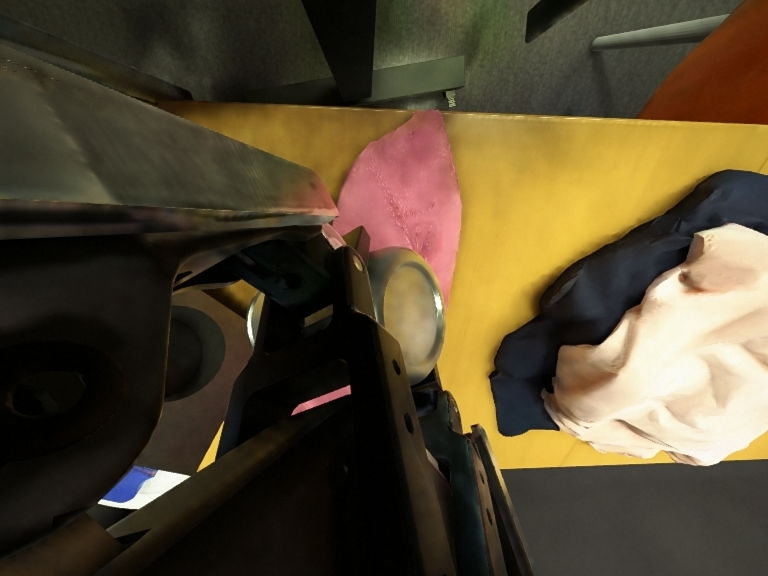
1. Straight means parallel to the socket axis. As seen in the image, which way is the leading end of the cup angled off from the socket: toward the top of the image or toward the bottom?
top
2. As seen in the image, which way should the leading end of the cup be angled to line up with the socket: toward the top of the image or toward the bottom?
bottom
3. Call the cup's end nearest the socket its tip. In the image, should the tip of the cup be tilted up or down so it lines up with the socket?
down
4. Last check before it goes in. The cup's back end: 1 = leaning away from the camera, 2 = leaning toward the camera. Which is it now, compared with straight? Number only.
2
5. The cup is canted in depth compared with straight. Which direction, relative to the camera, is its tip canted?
Away from the camera
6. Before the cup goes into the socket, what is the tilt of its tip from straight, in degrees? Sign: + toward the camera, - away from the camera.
-12°
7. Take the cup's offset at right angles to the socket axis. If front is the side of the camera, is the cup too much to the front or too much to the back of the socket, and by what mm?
Too much to the back, 28 mm.
